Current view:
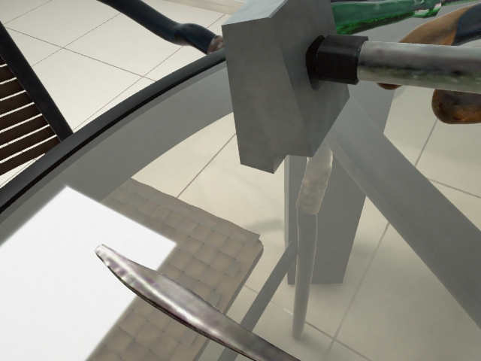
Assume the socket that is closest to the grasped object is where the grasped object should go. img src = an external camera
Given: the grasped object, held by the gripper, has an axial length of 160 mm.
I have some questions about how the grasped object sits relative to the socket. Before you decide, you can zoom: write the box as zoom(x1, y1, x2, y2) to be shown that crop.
zoom(231, 0, 481, 250)
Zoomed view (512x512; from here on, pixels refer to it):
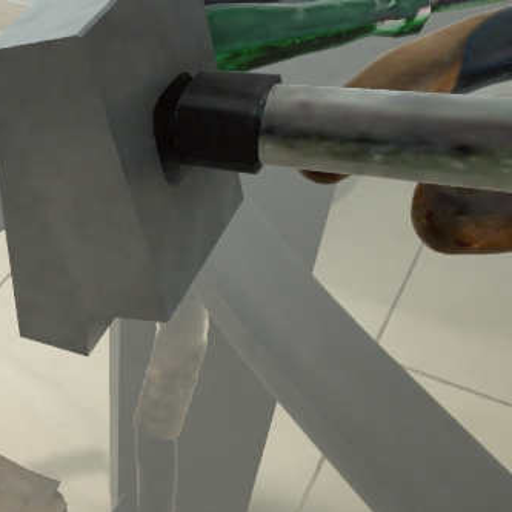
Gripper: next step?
Swing the grasped object's rear end 9 degrees up in the image and 6 degrees toward the camera, pivoting on its leading end. Shift the grasped object 0.002 m down in the image. Then slide it straight in.
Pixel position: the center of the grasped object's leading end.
(186, 118)
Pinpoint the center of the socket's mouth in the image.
(179, 129)
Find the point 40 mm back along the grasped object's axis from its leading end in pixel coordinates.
(444, 139)
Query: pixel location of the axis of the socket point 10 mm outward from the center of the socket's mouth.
(233, 125)
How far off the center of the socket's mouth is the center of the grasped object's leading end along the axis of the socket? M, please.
0.002 m
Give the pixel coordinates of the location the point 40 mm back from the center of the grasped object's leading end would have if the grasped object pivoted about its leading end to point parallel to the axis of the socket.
(447, 96)
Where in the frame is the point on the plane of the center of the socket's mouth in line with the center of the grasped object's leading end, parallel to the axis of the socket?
(177, 118)
